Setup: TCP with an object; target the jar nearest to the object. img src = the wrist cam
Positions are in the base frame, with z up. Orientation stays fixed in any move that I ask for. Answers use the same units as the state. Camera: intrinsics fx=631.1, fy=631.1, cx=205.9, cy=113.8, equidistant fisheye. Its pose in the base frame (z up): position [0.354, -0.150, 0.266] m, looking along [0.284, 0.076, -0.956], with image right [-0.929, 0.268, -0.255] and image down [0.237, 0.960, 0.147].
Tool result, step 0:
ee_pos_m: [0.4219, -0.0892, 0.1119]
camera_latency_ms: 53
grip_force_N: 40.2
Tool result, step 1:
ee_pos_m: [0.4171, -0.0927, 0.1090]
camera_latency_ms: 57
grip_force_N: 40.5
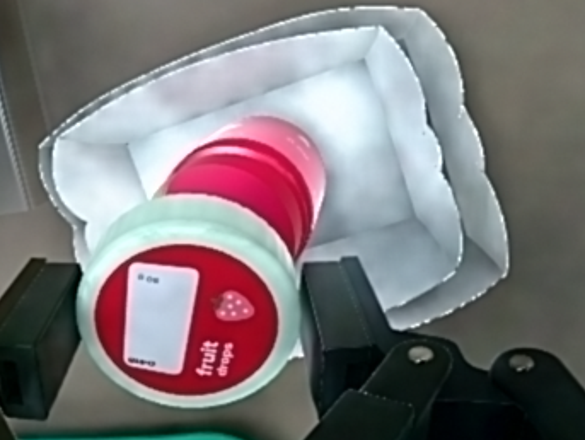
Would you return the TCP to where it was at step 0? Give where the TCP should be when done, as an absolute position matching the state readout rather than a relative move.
[0.4219, -0.0892, 0.1119]
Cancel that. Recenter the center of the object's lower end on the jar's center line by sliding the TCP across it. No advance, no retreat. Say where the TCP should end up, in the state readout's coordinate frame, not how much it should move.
[0.4155, -0.0969, 0.1090]
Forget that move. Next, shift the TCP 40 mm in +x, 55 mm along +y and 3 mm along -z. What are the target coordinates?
[0.4571, -0.0377, 0.1060]
